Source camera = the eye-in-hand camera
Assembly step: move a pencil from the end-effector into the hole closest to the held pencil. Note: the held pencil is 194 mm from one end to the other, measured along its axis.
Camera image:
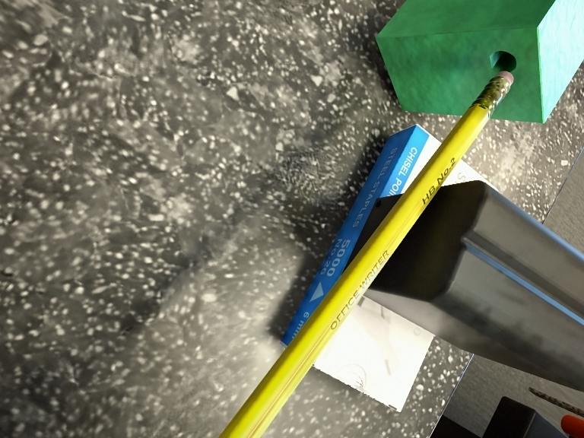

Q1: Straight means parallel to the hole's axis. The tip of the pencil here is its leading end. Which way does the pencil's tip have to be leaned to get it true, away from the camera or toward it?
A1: Toward
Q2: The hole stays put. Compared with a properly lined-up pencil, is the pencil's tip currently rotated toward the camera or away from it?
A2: The tip is rotated 5° away from the camera.
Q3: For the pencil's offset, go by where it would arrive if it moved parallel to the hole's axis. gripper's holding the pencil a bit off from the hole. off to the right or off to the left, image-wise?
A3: to the right
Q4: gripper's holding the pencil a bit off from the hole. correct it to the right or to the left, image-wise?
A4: to the left
